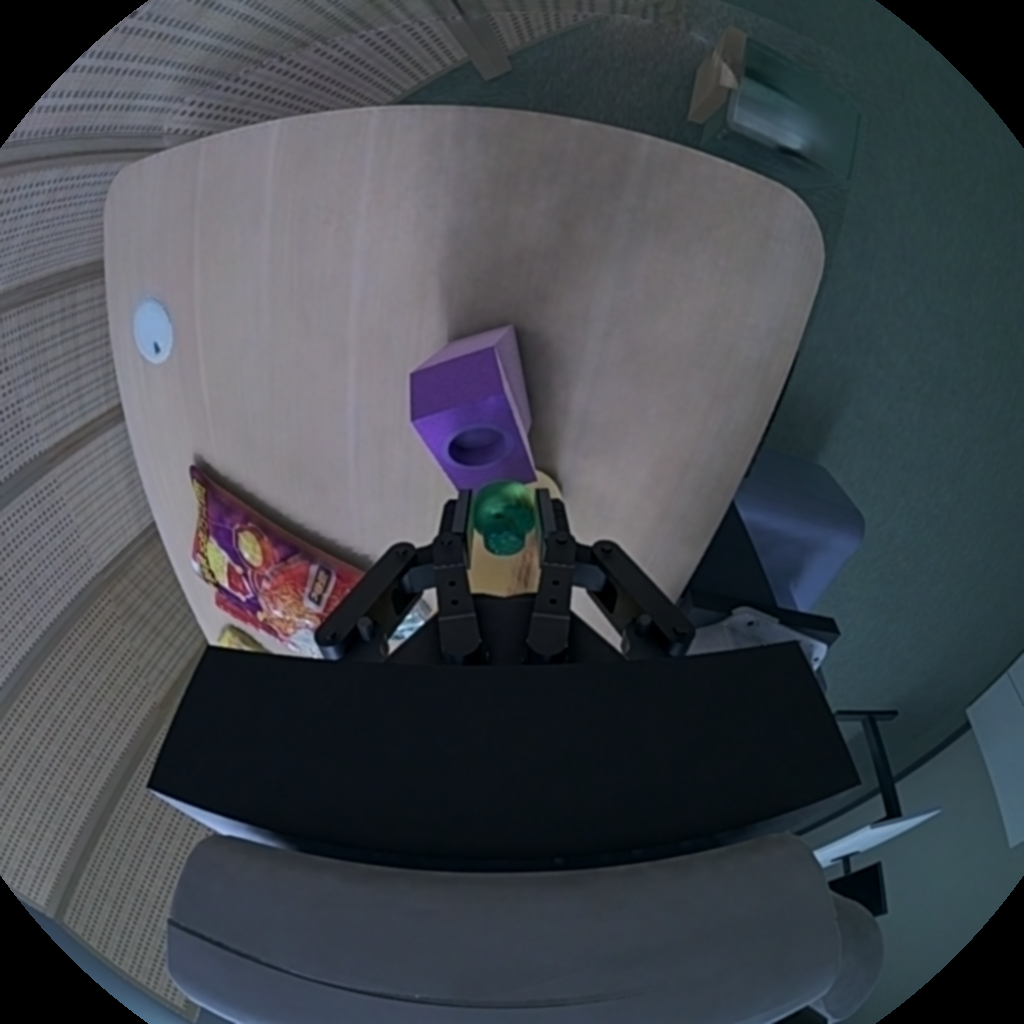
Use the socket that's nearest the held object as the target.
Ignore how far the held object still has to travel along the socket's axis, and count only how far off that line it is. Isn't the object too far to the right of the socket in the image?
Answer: Yes
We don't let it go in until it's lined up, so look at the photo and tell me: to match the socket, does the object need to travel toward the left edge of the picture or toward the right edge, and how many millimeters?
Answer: Toward the left edge, 9.1 mm
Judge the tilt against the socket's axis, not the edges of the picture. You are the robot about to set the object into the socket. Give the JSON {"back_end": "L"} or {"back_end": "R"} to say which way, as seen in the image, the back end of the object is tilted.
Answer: {"back_end": "L"}
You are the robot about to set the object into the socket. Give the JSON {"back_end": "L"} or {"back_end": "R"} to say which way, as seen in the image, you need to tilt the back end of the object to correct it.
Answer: {"back_end": "R"}
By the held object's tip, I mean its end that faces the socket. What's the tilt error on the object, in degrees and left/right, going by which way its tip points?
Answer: 7.4° right
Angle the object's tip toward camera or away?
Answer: toward
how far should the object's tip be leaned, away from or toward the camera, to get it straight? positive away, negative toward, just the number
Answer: -10.7°
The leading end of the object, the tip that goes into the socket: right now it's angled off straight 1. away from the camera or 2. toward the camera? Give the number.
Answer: 1
